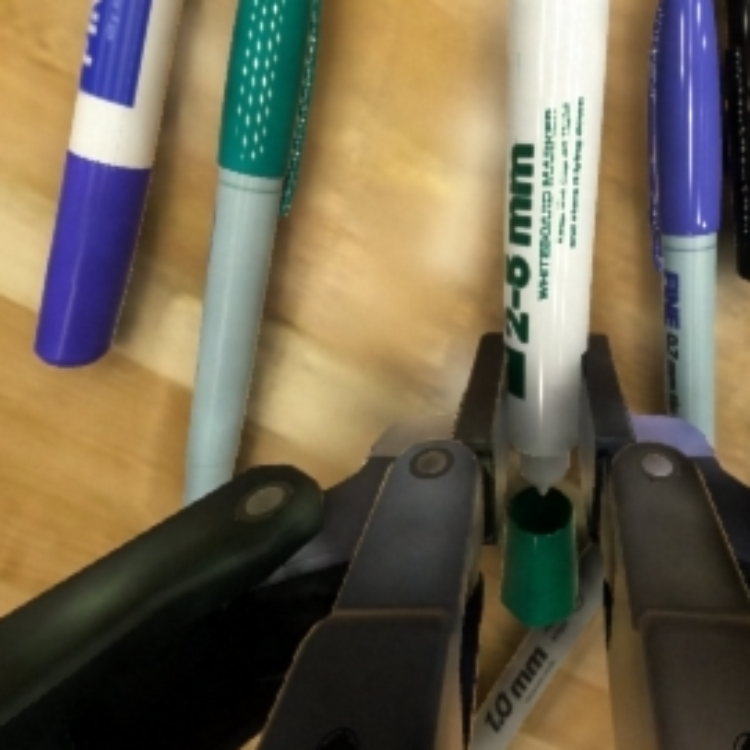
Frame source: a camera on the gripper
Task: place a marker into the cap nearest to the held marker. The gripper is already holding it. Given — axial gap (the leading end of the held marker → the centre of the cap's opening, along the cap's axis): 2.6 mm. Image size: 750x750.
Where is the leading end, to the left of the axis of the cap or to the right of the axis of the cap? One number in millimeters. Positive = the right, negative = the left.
0

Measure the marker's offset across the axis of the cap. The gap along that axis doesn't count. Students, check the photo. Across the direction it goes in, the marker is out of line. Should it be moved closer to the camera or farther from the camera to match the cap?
Closer
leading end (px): (542, 493)
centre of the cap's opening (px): (540, 508)
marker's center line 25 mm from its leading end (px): (546, 395)
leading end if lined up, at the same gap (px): (540, 499)
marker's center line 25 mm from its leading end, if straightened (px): (545, 395)
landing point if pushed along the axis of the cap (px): (542, 503)
